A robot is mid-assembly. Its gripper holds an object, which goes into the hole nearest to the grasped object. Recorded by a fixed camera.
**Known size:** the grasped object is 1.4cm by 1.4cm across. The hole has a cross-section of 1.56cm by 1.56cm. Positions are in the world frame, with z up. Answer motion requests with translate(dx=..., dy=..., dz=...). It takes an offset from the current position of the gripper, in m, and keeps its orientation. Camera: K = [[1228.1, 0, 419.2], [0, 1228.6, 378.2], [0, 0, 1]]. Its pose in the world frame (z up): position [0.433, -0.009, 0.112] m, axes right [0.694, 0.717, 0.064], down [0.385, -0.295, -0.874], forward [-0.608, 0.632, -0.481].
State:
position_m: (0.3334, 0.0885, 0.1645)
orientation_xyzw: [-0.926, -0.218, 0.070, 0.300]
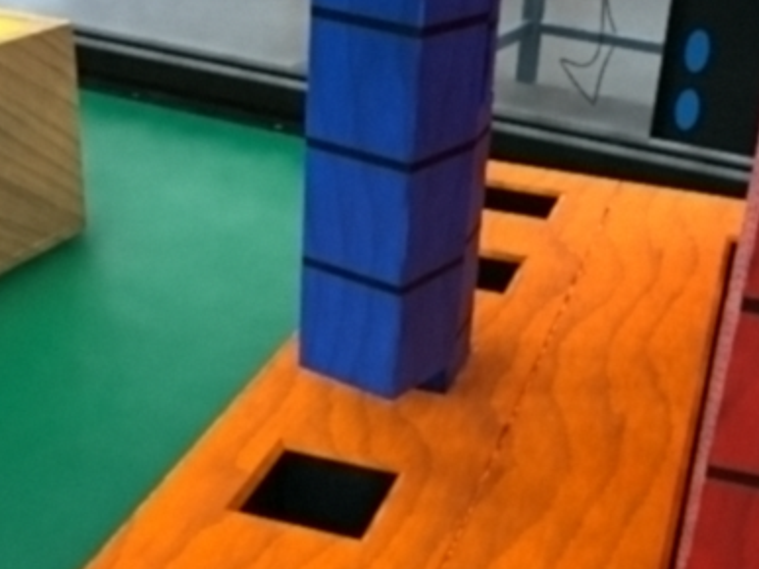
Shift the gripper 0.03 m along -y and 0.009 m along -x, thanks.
translate(dx=-0.0090, dy=-0.0300, dz=0.0000)
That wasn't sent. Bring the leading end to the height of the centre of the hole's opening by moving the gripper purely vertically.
translate(dx=0.0000, dy=0.0000, dz=-0.0125)
